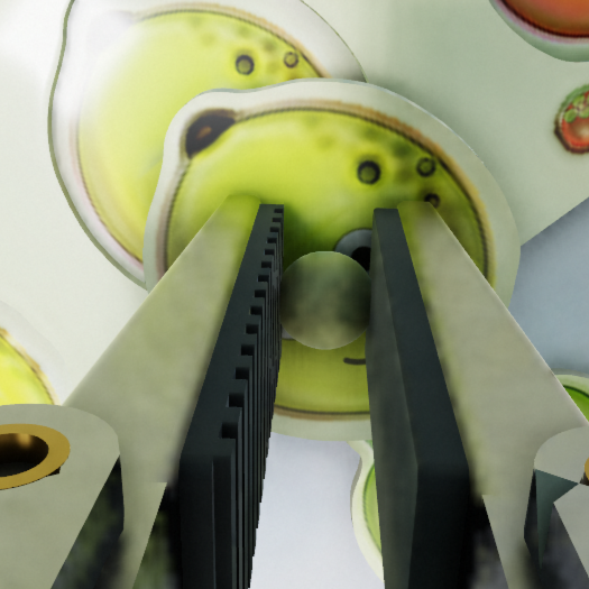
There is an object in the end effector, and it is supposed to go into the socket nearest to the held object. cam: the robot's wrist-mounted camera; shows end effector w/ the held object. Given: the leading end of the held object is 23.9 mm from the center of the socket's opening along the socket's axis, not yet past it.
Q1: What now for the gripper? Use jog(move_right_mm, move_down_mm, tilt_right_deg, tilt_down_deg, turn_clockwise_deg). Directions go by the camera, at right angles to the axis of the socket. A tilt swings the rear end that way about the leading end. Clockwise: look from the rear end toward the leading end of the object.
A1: jog(-15.3, -14.2, 6, -5, 0)

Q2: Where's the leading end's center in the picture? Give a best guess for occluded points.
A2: (327, 270)

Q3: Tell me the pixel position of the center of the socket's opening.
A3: (215, 144)

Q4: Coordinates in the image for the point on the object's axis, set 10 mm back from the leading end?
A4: (327, 297)

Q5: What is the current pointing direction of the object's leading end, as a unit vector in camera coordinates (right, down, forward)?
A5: [0.02, -0.44, 0.90]

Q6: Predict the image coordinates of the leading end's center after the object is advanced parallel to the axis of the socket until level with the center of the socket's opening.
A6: (313, 233)

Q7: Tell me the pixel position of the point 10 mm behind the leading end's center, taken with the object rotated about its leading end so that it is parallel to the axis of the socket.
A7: (335, 290)

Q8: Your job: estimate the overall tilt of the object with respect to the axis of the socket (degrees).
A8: 8
